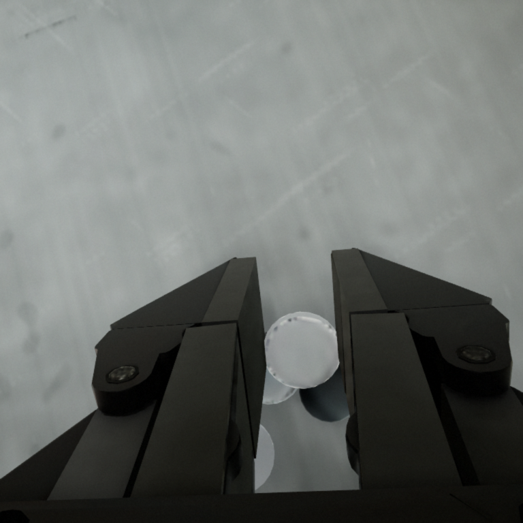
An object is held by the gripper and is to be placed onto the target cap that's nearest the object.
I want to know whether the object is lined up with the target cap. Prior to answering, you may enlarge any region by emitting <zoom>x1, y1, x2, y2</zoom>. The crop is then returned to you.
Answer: <zoom>150, 240, 410, 500</zoom>
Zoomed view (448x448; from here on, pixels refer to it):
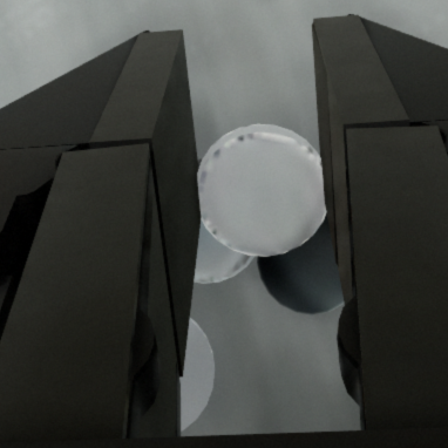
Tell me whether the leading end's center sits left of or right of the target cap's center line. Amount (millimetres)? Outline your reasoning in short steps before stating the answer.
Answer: Leading end at (261, 188), target cap at (203, 220)
Gap along the axis ≈ 9.5 mm
Pushed straight on, it lands at (265, 186)
Its miss has a component of 62.9 px right
Scale that way ≈ 6.37 px/mm
Offset = 62.9 / 6.37 = 9.9 mm
=> Right, 9.9 mm
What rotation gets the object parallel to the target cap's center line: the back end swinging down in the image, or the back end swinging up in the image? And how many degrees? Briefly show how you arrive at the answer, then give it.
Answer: Leading end at (261, 188)
10 mm back along its center line: (265, 214)
If it were straight, that would be at (256, 190)
The difference has a component of 24.8 px down in the image
At about 7.73 px/mm, that's 24.8 / 7.73 = 3.2 mm
Its back end leans asin(3.2 / 10) = 19° that way, so its leading end points up in the image
=> Up, 19°
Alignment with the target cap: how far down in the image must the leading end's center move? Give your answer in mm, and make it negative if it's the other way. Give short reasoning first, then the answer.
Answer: Leading end at (261, 188), target cap at (203, 220)
Gap along the axis ≈ 9.5 mm
Pushed straight on, it lands at (265, 186)
Its miss has a component of 34.7 px up in the image
Scale that way ≈ 6.52 px/mm
Offset = 34.7 / 6.52 = 5.3 mm
=> 5.3
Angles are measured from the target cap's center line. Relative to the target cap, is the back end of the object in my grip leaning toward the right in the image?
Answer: Yes
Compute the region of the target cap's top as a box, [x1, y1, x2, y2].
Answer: [142, 158, 264, 284]
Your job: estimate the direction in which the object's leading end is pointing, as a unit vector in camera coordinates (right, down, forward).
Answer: [0.04, -0.17, 0.99]
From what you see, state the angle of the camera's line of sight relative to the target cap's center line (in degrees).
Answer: 9°
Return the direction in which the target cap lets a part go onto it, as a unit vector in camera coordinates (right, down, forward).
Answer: [0.15, 0.16, 0.98]
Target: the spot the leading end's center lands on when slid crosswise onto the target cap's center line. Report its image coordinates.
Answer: (194, 225)
